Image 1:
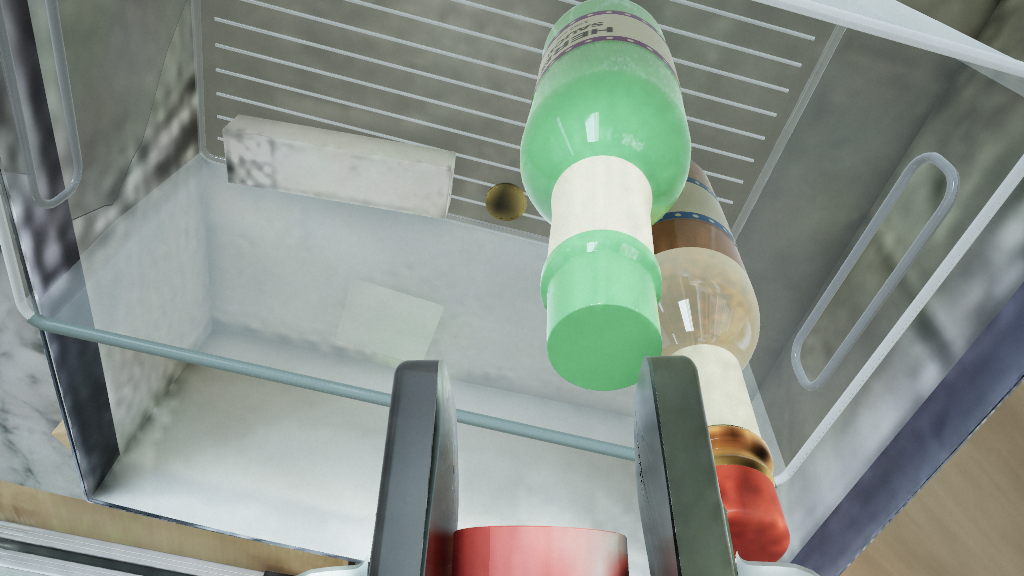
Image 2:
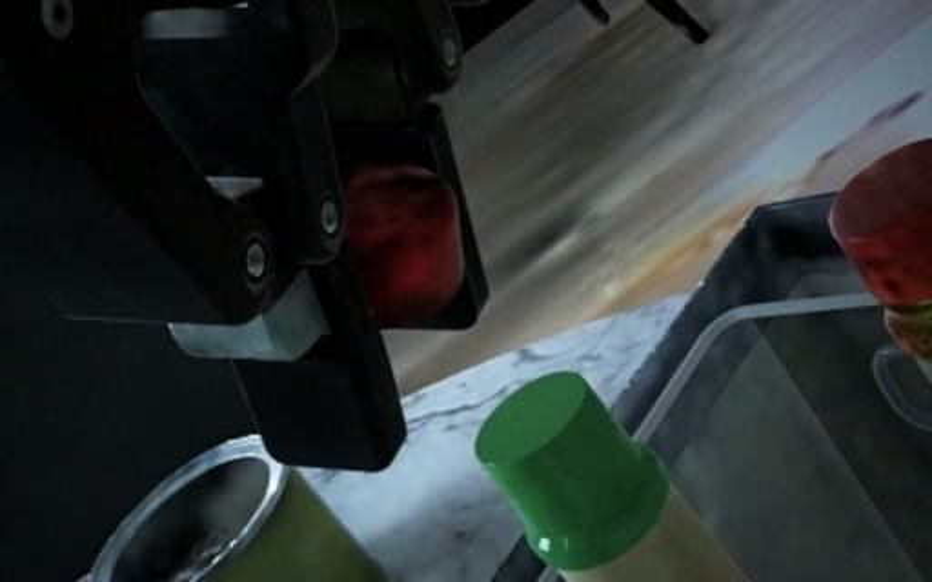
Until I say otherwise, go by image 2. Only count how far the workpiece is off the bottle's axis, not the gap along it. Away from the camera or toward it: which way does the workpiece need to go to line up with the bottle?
away
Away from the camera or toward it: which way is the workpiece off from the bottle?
toward
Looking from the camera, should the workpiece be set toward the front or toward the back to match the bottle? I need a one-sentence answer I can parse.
It should be set toward the back.
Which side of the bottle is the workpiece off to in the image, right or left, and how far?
Left, 5 mm
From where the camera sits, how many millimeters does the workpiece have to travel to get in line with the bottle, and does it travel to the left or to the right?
5 mm, to the right
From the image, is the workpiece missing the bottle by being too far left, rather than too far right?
Yes
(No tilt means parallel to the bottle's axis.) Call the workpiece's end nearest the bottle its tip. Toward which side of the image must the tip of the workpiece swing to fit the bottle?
Right
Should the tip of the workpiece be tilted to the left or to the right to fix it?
The tip should be tilted to the right.
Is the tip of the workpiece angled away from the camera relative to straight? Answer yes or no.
yes
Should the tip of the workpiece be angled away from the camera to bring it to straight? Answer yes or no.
no
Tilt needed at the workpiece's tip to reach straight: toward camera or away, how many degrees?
Toward, 19°
